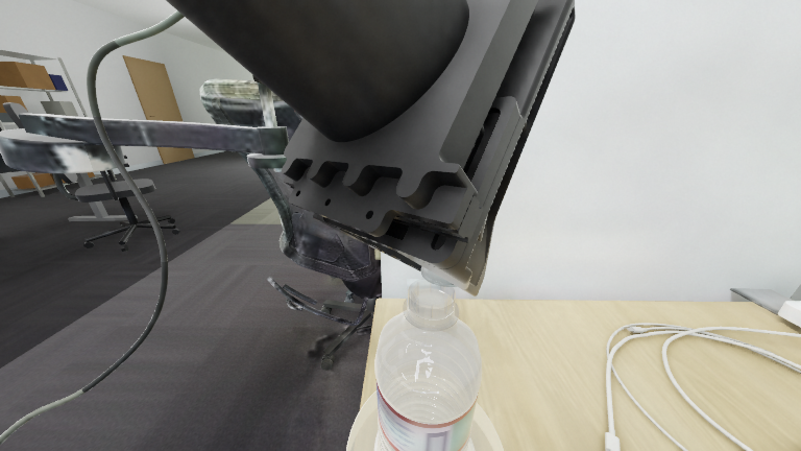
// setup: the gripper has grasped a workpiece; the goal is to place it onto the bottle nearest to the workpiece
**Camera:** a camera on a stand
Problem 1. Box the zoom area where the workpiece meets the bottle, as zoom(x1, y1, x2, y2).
zoom(380, 220, 510, 350)
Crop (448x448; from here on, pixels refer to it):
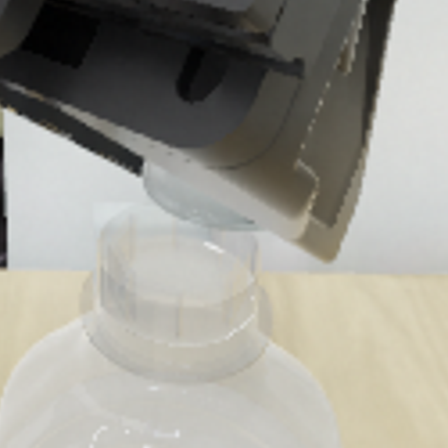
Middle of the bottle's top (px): [179, 246]
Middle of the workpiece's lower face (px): [232, 179]
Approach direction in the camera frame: [0.00, 0.91, 0.40]
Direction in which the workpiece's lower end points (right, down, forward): [0.04, 0.94, 0.35]

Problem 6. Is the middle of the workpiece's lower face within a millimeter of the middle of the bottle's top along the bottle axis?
No
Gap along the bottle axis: 6.5 mm
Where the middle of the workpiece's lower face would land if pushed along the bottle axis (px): [229, 213]

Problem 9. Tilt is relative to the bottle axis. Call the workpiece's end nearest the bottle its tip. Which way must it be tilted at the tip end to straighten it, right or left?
left

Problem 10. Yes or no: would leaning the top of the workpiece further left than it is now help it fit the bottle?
no

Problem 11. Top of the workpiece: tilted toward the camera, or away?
Away

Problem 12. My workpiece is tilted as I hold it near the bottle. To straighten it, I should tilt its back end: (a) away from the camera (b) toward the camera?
b

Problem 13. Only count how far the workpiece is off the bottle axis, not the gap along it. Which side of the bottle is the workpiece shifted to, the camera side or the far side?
The far side, 9.7 mm.

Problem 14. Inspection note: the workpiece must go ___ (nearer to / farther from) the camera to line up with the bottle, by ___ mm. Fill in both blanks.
Nearer to, 9.7 mm
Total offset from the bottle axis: 12.2 mm
